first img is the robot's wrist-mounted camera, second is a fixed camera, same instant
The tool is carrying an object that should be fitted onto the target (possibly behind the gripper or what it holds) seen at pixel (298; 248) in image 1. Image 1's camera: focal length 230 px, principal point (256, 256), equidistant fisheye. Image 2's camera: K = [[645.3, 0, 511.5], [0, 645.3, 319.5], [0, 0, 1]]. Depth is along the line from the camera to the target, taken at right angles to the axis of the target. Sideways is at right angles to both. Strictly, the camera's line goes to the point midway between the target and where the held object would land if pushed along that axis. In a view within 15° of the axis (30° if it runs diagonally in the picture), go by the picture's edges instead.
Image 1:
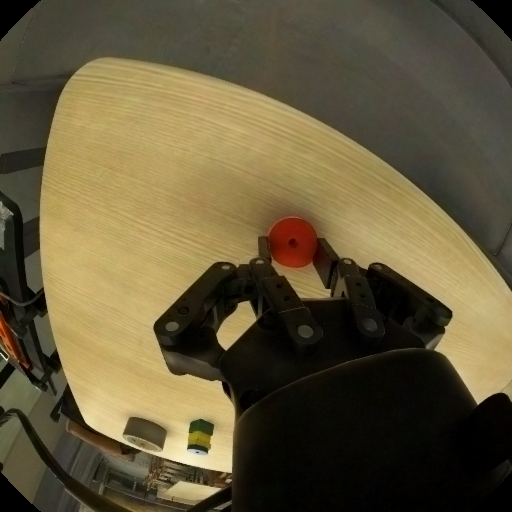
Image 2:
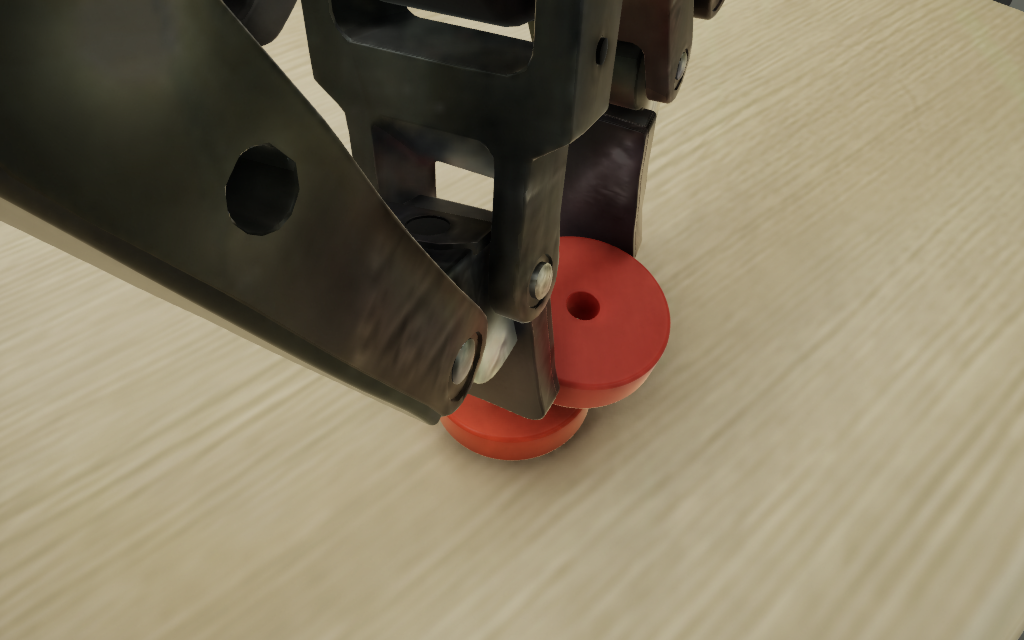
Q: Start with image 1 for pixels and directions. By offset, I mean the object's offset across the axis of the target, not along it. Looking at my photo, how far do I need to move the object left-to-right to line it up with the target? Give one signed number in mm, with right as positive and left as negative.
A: +3 mm
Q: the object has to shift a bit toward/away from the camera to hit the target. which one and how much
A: away, 13 mm
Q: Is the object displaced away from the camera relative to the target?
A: No
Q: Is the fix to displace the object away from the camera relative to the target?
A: Yes
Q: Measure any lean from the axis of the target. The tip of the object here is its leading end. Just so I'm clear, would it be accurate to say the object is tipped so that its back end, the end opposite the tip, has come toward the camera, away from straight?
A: Yes
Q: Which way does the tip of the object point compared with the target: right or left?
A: Left
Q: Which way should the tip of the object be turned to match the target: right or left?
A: Right
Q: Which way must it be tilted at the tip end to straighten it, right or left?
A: right
